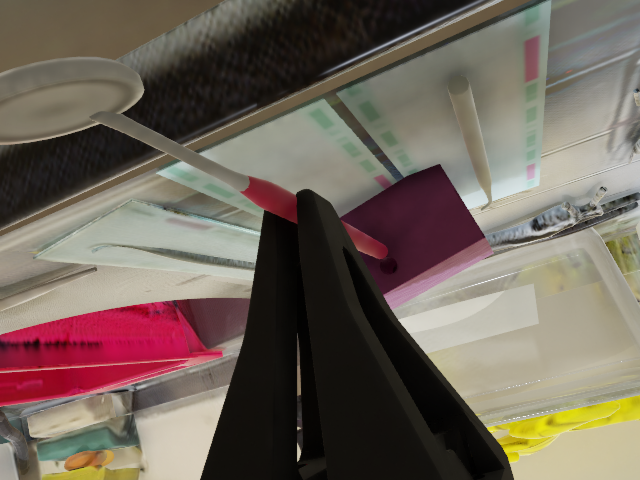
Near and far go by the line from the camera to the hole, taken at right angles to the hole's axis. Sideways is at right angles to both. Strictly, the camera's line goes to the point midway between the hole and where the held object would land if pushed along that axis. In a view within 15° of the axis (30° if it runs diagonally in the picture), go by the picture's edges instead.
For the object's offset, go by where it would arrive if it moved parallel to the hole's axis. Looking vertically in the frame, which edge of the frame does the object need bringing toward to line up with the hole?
The bottom edge
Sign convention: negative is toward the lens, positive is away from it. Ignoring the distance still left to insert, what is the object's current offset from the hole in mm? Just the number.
4
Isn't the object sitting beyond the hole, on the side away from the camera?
Yes
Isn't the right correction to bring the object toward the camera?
Yes
